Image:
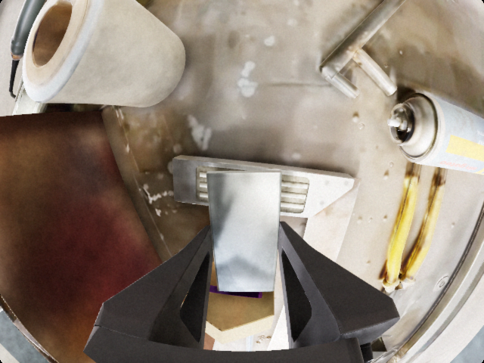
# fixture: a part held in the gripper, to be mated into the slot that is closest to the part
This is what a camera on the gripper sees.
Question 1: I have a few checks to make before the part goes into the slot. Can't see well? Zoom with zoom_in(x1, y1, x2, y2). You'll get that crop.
zoom_in(150, 150, 350, 350)
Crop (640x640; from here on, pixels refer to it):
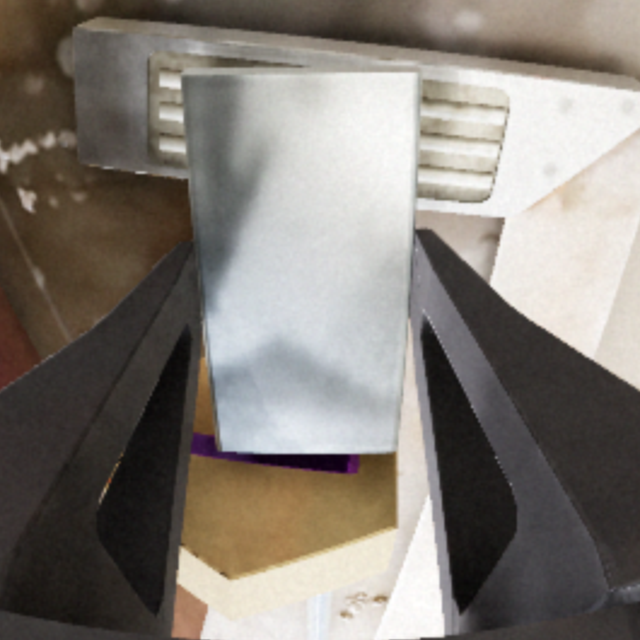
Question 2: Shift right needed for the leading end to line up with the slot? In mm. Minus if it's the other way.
-9.9
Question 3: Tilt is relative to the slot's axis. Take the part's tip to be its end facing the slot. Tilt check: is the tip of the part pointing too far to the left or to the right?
right
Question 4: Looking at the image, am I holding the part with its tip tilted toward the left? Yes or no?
No
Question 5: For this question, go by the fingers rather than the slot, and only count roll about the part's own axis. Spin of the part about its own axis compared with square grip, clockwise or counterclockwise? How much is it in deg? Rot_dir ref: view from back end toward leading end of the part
clockwise, 1°
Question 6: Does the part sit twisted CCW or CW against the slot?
It sits twisted 5° CCW.
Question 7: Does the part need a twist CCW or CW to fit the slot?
It needs a 5° twist CW.
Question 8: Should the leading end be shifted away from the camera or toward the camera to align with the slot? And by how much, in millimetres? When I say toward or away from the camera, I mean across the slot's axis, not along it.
away, 2.6 mm
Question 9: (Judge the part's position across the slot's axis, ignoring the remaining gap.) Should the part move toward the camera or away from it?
away
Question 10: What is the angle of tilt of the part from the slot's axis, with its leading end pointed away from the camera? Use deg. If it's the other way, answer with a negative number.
1
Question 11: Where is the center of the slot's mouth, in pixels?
(260, 453)
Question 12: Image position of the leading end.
(307, 445)
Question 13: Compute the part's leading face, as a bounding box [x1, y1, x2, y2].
[217, 435, 398, 453]
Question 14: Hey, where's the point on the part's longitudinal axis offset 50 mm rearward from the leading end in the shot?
(303, 240)
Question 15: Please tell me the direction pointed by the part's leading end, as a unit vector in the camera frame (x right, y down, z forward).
[0.02, 0.96, 0.27]
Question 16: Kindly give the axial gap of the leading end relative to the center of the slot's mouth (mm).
6.0 mm
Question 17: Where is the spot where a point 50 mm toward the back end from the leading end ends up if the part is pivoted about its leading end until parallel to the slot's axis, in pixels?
(324, 239)
